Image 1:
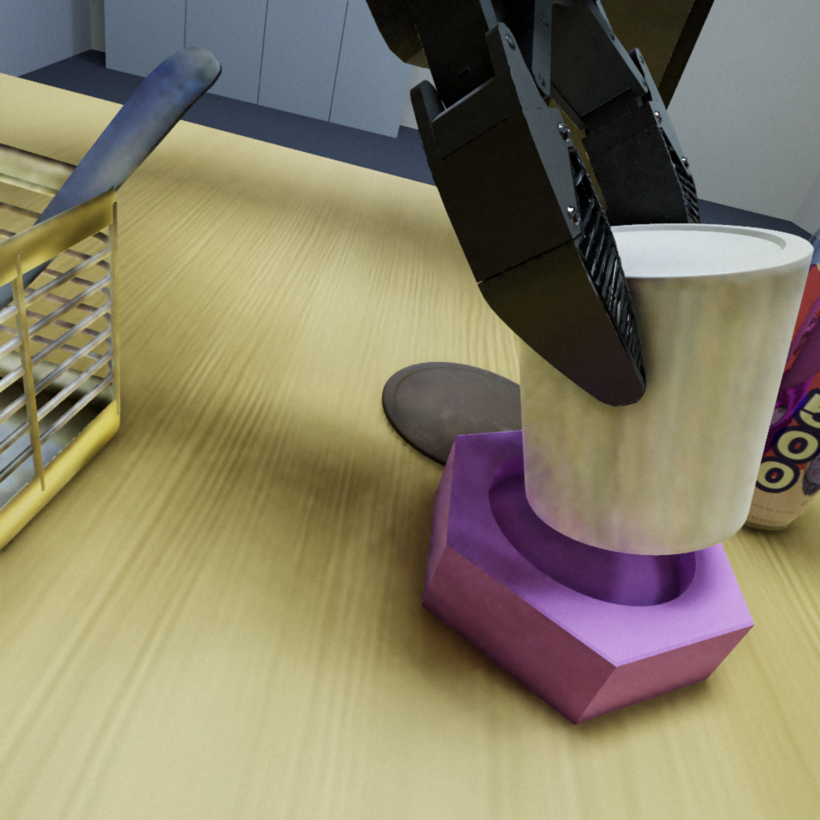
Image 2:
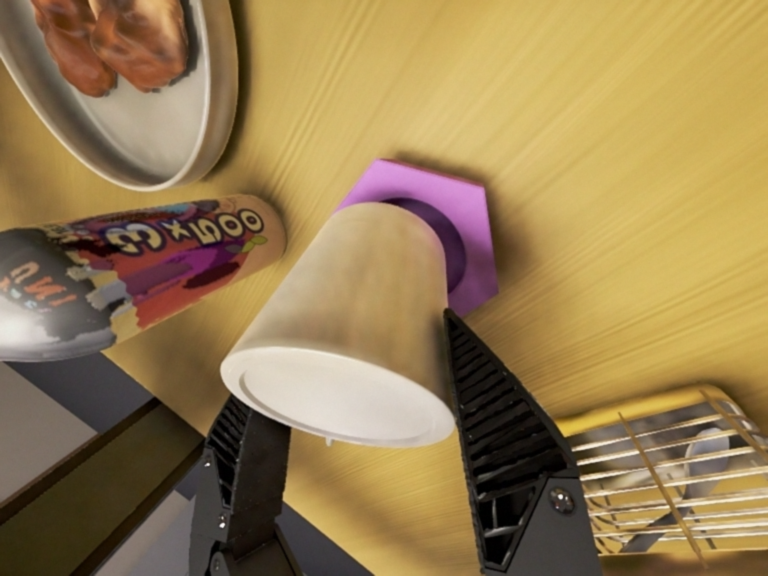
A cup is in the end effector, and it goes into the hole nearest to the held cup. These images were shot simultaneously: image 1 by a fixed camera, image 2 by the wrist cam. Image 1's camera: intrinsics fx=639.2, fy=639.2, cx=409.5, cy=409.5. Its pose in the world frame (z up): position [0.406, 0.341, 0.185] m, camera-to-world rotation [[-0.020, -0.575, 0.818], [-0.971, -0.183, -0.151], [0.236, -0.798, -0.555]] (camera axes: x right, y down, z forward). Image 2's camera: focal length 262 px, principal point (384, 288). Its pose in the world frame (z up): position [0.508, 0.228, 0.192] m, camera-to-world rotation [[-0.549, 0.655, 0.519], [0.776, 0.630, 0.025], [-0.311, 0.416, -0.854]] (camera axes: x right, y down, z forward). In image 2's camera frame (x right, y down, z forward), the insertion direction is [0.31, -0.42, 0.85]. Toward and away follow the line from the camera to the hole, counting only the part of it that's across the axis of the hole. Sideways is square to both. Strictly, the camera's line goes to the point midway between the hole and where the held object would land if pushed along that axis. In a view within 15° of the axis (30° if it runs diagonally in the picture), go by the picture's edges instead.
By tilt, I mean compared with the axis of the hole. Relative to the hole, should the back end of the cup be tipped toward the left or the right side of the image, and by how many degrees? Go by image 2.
Toward the left side, 7.8 degrees
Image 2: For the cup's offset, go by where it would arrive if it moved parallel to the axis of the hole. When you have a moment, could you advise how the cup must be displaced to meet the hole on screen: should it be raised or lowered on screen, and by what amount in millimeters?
Lowered, 4.7 mm
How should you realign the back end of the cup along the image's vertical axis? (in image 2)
Tilt it up
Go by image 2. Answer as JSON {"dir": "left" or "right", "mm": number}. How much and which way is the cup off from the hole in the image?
{"dir": "left", "mm": 10.5}
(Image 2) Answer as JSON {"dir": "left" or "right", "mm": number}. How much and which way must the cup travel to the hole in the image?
{"dir": "right", "mm": 10.5}
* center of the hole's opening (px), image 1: (591, 519)
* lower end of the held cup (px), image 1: (631, 494)
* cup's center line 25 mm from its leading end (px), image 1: (635, 434)
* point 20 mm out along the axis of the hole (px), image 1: (612, 480)
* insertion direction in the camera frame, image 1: [-0.24, 0.80, 0.55]
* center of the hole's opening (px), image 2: (402, 260)
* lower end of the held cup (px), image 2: (381, 259)
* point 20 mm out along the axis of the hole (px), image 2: (394, 272)
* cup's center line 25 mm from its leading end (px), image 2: (373, 287)
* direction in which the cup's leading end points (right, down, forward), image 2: [0.16, -0.71, 0.69]
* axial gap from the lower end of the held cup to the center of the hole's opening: 13.3 mm
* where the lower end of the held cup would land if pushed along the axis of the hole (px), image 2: (387, 252)
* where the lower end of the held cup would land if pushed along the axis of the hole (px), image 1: (616, 519)
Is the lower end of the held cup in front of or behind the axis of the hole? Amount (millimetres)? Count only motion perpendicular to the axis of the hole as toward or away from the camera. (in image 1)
8.2 mm behind
